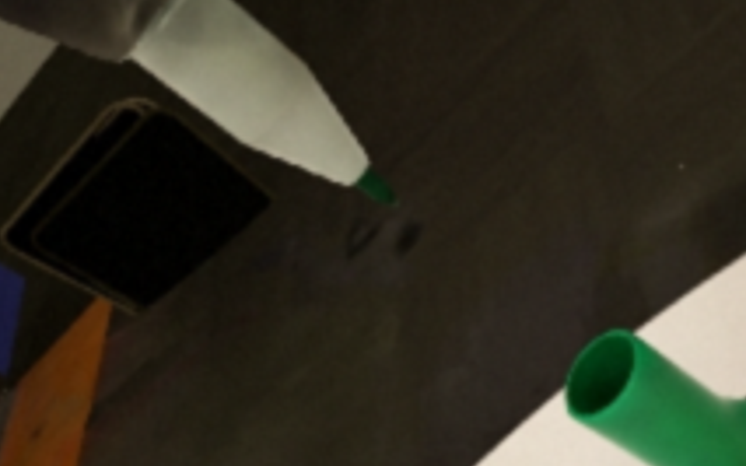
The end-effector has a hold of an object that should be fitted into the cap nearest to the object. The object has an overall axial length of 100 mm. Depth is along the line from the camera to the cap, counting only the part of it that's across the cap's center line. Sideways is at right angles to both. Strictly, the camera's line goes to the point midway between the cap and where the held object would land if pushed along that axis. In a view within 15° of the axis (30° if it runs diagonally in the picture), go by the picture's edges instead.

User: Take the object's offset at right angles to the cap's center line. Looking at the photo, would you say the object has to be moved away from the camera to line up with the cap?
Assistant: No

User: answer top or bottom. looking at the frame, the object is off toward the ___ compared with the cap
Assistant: top

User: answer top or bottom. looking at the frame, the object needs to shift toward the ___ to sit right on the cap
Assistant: bottom

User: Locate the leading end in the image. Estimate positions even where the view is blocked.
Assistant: [400, 207]

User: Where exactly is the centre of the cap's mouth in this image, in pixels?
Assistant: [600, 374]

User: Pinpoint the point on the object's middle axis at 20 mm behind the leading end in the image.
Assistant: [212, 53]

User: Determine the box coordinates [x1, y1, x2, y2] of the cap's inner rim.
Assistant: [567, 334, 635, 415]

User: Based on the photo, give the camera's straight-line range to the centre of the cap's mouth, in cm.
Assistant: 11.7 cm

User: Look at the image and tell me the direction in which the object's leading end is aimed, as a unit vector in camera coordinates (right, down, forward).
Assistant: [0.64, 0.50, 0.58]

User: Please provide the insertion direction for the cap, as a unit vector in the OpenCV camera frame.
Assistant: [0.67, 0.43, 0.61]

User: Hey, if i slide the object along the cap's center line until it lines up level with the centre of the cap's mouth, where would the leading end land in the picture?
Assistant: [601, 348]
